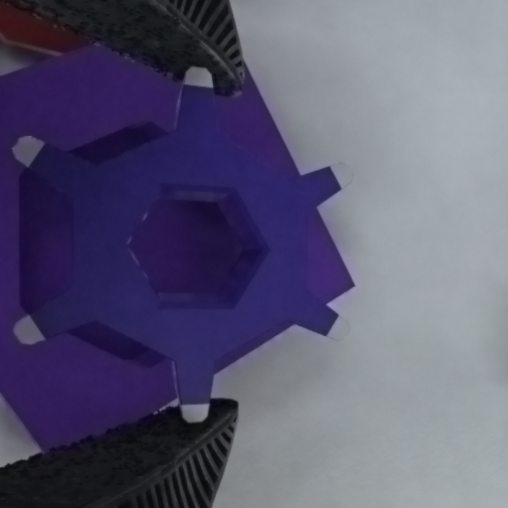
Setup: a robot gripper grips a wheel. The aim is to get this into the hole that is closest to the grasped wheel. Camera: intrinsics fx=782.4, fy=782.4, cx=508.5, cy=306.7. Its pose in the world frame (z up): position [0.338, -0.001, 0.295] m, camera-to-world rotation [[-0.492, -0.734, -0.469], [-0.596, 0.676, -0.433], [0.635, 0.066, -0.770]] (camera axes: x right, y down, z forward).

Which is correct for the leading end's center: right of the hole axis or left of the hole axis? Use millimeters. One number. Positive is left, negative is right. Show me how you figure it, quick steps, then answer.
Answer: Leading end at (187, 247), hole at (146, 245)
Gap along the axis ≈ 57.0 mm
Pushed straight in, it lands at (126, 245)
Its miss has a component of 19.8 px left
Scale that way ≈ 3.55 px/mm
Offset = 19.8 / 3.55 = 5.6 mm
=> 5.6
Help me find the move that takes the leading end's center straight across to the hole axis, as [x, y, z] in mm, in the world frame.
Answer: [-3.6, -4.3, 0.0]
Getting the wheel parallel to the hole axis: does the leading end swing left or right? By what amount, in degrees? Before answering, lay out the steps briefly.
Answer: Leading end at (187, 247)
30 mm back along its center line: (194, 247)
If it were straight, that would be at (231, 248)
The difference has a component of 35.3 px left
At about 4.78 px/mm, that's 35.3 / 4.78 = 7.4 mm
Its tail end leans asin(7.4 / 30) = 14° that way, so its leading end points right
=> Left, 14°
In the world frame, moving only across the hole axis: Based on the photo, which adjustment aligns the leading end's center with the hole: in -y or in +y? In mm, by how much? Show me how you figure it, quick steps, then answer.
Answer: Move right ≈ 5.6 mm, along [-0.64, -0.77, 0.00]
Move down in the image ≈ 0.0 mm, along [-0.77, 0.64, 0.00]
y: 5.6 × -0.77 + 0.0 × 0.64 = -4.3 mm
=> -y, 4.3 mm
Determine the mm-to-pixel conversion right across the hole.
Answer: 3.5
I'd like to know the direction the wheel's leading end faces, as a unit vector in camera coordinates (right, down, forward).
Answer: [-0.42, -0.07, 0.90]
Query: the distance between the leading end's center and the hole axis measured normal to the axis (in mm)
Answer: 5.6 mm
